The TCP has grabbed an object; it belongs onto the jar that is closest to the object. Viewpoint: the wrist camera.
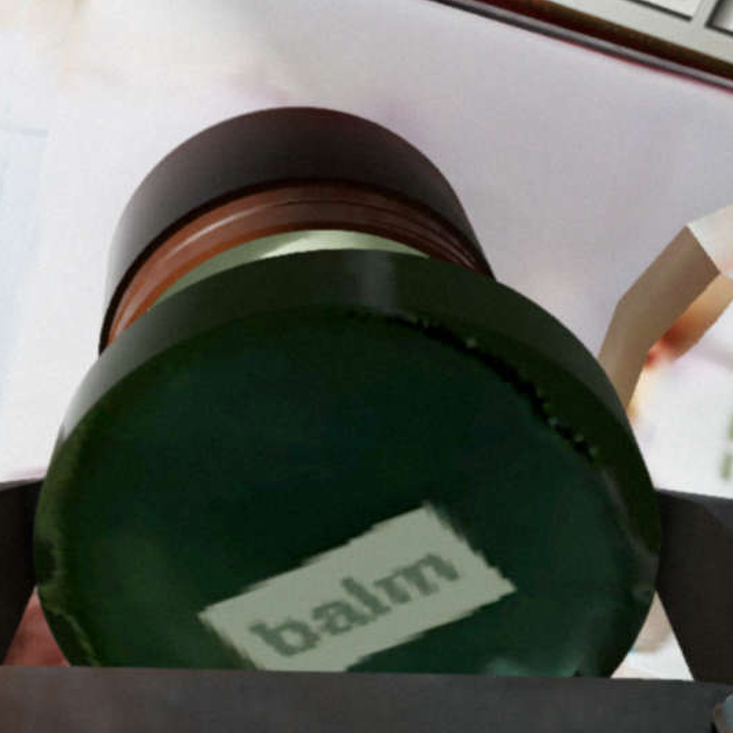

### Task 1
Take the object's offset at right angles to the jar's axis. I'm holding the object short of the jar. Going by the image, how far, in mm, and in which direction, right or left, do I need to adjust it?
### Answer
2.0 mm, left
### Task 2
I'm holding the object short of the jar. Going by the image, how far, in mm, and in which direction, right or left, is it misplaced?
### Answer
2.0 mm, right
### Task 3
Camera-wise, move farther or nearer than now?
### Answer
Farther
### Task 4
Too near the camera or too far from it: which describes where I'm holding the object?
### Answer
Too near the camera.
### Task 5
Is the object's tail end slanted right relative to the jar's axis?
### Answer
No
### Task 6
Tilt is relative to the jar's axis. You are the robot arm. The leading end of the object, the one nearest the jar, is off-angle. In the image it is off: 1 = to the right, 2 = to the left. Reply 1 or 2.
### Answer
1
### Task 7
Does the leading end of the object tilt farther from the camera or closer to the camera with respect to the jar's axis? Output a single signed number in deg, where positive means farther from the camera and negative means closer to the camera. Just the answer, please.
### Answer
0.9
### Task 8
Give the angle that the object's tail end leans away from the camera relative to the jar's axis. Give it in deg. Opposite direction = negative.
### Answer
-0.9
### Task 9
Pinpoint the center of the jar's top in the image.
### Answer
(313, 412)
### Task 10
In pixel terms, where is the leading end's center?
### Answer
(343, 510)
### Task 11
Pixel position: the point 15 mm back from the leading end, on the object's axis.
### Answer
(345, 581)
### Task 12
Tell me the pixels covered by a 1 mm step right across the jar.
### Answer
5.7
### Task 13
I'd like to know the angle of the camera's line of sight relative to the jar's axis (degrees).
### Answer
34.0°
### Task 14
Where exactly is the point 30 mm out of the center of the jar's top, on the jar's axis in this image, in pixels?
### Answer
(331, 519)
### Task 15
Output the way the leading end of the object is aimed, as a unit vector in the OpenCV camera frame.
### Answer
[0.01, -0.54, 0.84]
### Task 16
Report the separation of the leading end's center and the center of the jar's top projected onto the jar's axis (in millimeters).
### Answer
43.6 mm
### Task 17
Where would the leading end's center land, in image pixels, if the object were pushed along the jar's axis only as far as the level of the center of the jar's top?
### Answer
(314, 350)
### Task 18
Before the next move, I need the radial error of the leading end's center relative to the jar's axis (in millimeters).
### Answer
12.5 mm
